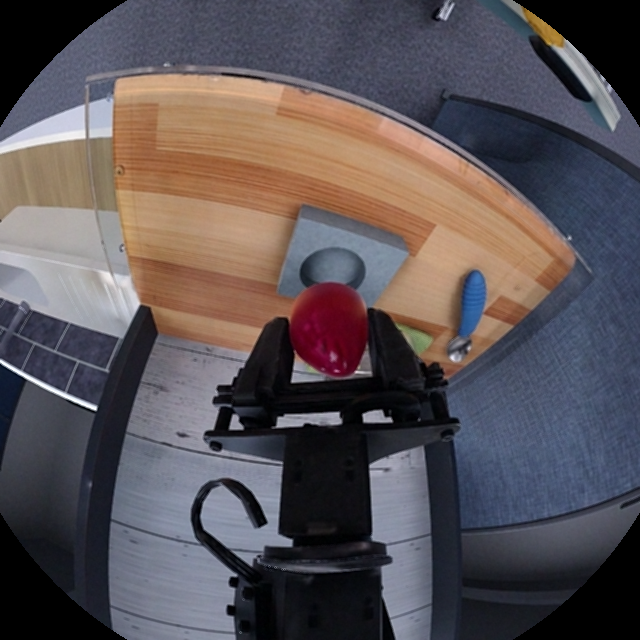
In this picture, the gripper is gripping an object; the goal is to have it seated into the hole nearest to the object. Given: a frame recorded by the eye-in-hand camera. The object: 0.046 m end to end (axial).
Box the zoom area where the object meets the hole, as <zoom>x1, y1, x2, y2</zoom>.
<zoom>200, 230, 410, 440</zoom>
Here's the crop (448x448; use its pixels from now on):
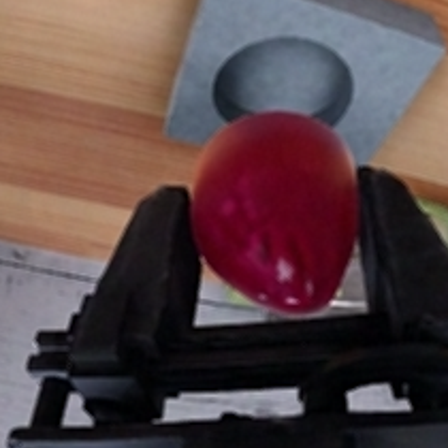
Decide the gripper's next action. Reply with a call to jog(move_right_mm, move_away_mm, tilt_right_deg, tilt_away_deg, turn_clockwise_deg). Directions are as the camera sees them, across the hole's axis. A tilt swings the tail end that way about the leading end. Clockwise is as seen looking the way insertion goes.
jog(3.2, -0.5, 0, 16, 0)
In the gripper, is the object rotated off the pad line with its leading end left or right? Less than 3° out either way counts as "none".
none
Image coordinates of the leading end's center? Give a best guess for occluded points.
(275, 181)
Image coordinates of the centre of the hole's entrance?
(283, 94)
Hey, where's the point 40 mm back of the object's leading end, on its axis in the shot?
(275, 288)
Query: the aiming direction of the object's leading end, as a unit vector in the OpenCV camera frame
[0.03, -0.57, 0.82]
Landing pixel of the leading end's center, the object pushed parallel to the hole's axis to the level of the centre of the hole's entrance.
(272, 95)
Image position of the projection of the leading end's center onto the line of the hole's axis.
(287, 179)
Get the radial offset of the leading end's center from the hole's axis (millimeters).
3.3 mm
